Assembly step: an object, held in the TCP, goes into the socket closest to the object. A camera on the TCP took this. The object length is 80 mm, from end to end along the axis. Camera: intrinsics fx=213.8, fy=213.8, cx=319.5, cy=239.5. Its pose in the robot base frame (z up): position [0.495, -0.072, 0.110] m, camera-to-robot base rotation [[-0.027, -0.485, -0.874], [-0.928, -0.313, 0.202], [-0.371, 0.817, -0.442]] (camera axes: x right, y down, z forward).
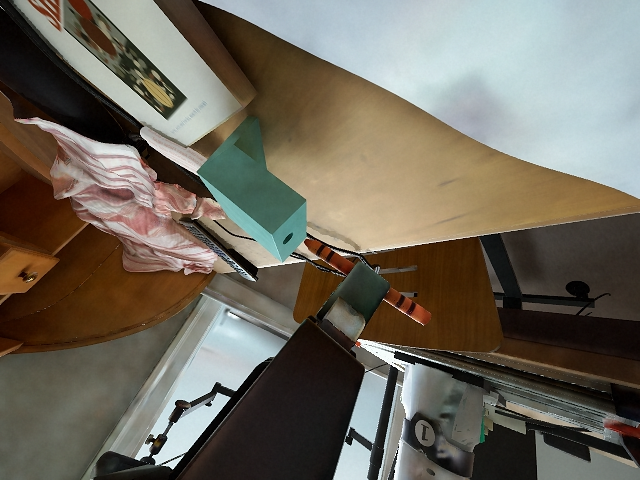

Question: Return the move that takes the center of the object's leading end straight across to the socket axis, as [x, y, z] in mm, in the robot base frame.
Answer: [-1.8, 1.8, 4.7]

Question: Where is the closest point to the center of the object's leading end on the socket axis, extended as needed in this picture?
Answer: (299, 247)

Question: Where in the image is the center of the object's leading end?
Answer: (304, 240)

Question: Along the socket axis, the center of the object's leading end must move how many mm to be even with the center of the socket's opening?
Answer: 9 mm

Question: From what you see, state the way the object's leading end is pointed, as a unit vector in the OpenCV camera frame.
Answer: [-0.83, -0.53, 0.16]

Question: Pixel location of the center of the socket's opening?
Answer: (288, 238)

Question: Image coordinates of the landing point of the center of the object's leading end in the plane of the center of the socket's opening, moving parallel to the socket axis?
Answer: (293, 231)

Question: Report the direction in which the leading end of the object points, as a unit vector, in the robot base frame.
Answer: [0.14, 0.97, -0.19]

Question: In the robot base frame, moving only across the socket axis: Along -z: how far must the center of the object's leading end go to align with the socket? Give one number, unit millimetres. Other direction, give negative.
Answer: -5

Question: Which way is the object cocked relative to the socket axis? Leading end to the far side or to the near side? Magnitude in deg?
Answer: 1° to the near side

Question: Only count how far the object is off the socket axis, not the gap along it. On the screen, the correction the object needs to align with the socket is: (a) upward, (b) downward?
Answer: (b) downward

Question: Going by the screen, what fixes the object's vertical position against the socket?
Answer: Bring it lower

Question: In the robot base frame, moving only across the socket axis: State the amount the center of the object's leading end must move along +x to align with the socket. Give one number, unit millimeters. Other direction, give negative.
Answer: -2
